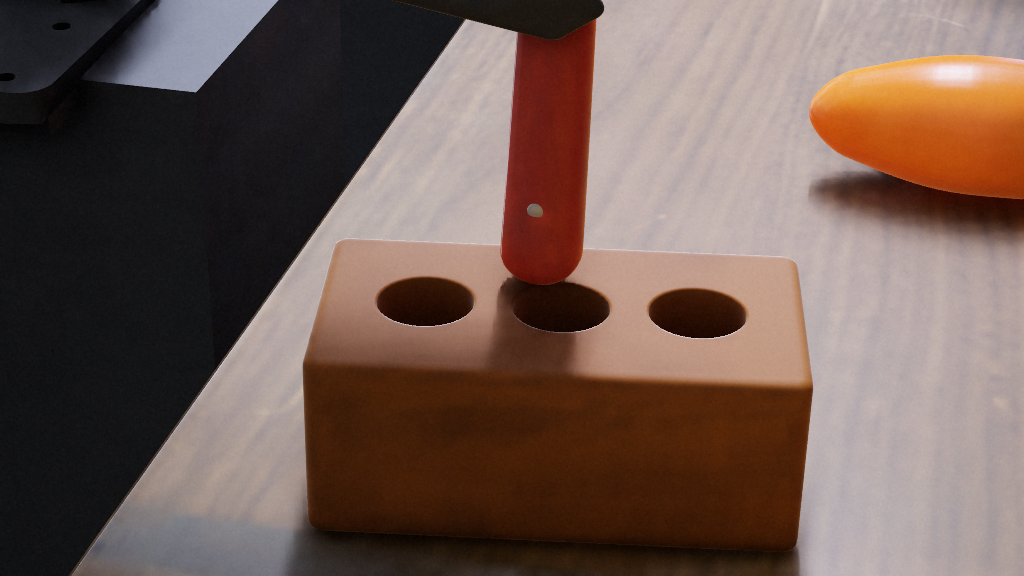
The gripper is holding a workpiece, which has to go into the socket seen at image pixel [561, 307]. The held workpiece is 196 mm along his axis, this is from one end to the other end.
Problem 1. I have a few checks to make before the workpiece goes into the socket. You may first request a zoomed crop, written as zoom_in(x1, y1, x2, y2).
zoom_in(350, 0, 740, 390)
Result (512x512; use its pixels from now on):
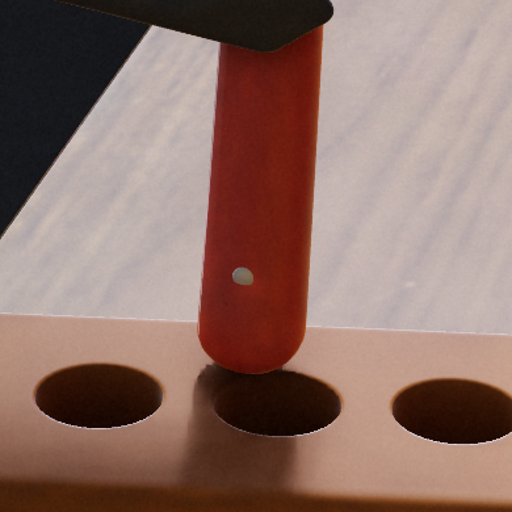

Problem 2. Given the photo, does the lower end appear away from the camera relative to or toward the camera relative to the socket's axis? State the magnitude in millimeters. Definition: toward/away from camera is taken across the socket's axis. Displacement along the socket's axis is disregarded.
9.9 mm away

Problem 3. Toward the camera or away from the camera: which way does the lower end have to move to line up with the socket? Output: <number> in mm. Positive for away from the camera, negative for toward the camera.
-9.9

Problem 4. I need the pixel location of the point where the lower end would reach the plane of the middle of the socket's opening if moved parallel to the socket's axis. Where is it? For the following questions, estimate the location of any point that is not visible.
(249, 371)

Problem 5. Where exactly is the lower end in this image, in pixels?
(249, 362)

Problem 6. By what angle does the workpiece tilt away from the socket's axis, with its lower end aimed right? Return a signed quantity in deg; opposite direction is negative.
-1.2

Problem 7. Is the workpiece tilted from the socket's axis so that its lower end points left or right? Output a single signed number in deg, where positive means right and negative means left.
-1.2

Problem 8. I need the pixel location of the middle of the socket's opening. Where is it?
(277, 403)

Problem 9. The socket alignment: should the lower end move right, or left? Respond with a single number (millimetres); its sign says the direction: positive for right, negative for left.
4.5

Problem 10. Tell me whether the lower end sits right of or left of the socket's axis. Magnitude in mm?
4.5 mm left

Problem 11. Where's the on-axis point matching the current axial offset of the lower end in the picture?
(277, 393)

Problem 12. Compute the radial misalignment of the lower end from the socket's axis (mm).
10.9

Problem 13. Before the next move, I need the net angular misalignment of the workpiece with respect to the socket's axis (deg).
1.8
